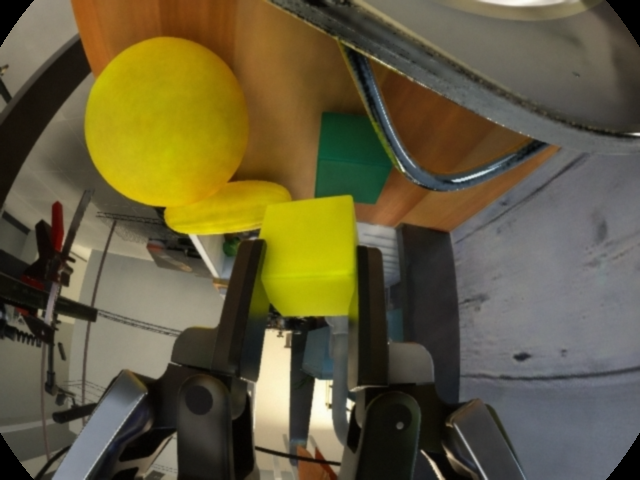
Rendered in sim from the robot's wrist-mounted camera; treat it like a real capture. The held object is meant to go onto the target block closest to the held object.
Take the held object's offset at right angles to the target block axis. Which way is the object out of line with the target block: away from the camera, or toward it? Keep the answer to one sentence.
It is out of line toward the camera.
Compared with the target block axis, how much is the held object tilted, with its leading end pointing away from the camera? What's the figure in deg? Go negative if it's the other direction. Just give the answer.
14
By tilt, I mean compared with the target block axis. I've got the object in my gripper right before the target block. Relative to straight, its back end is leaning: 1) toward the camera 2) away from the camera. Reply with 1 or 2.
1
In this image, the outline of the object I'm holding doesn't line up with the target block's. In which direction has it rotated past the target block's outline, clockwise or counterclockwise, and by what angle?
Counterclockwise, 16°.
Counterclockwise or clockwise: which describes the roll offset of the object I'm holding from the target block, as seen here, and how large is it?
Counterclockwise, 16°.
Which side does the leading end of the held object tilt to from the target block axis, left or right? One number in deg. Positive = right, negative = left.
-1
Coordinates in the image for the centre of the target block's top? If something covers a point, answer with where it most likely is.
(350, 184)
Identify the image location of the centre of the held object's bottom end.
(317, 226)
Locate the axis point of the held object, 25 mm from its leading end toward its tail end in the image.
(311, 287)
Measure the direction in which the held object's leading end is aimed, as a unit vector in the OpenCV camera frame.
[0.06, -0.79, 0.61]
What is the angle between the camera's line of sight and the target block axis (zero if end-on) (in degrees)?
54°
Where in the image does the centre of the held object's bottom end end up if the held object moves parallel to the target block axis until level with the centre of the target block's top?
(320, 179)
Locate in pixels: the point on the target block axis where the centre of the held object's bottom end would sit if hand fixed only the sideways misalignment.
(349, 231)
